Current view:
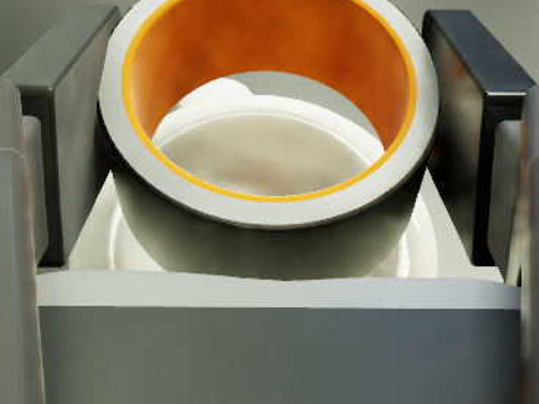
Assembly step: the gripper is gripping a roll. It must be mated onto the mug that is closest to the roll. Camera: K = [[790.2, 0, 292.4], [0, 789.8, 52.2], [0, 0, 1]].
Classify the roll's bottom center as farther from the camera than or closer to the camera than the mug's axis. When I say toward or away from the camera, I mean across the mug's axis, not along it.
Farther
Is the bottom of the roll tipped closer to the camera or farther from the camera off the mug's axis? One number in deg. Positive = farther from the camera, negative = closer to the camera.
0
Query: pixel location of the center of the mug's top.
(257, 233)
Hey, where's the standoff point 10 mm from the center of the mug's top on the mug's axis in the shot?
(260, 202)
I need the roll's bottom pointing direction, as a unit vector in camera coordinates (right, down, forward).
[-0.08, 0.65, 0.76]
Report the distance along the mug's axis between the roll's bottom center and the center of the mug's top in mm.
9.2 mm
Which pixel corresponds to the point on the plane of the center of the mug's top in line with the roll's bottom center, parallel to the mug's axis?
(265, 194)
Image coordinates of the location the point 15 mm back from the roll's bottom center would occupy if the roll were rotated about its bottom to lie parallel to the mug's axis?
(273, 108)
